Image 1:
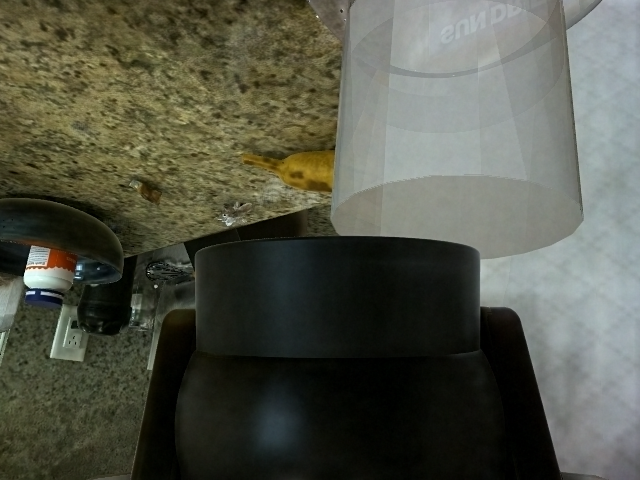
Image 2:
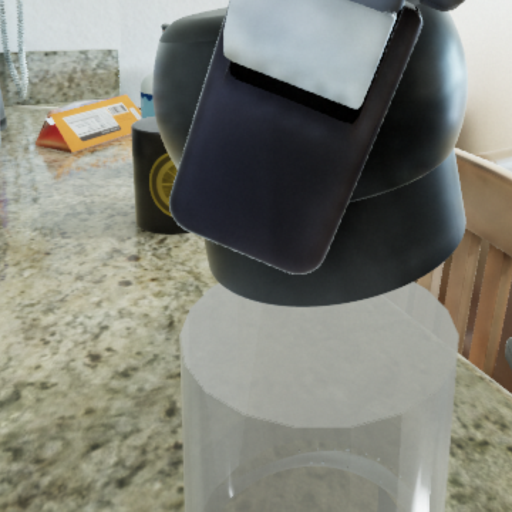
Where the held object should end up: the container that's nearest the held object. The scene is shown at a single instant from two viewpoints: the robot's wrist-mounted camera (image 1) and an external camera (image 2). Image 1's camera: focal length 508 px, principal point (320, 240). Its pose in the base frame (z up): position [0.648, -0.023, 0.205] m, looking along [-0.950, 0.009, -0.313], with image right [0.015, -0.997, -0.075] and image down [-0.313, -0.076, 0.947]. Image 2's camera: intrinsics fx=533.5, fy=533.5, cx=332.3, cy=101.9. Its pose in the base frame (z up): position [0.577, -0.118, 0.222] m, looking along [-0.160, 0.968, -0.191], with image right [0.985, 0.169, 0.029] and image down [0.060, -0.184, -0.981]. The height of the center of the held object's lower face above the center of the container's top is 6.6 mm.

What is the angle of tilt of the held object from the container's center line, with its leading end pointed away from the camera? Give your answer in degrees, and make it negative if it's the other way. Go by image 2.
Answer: 3

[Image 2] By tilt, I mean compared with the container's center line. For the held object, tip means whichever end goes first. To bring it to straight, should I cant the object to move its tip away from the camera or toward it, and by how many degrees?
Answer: Tip toward the camera, 3°

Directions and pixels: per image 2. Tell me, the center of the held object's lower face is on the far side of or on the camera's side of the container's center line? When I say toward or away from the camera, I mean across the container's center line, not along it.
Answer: far side
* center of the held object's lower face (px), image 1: (336, 256)
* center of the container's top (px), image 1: (449, 227)
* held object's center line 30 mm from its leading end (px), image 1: (337, 437)
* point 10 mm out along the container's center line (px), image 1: (449, 282)
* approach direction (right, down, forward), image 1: [0.08, -0.95, 0.31]
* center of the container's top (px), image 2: (321, 321)
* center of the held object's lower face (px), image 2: (336, 229)
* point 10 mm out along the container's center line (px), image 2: (322, 261)
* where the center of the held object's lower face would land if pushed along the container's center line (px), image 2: (334, 261)
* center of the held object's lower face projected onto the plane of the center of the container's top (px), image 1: (338, 220)
